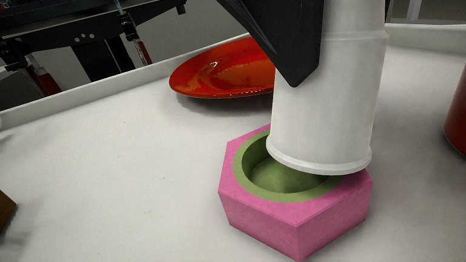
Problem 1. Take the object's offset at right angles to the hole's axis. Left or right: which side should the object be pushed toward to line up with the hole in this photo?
left
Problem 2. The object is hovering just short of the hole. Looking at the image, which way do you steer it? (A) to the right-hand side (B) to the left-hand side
B
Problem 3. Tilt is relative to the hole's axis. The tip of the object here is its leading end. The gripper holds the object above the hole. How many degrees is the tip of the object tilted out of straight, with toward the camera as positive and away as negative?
+12°
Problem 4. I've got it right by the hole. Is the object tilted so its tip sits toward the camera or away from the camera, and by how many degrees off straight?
Tip toward the camera, 12°
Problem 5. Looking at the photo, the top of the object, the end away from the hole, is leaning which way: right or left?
right
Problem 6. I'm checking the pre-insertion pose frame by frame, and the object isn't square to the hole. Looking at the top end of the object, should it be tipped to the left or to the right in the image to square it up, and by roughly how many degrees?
To the left, about 7°
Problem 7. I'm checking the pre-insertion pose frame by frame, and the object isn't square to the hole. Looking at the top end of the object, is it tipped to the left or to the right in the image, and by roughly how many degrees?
To the right, about 7°
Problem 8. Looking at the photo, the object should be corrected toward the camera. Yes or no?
No
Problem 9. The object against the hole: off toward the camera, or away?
toward the camera
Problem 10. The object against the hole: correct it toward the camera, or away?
away
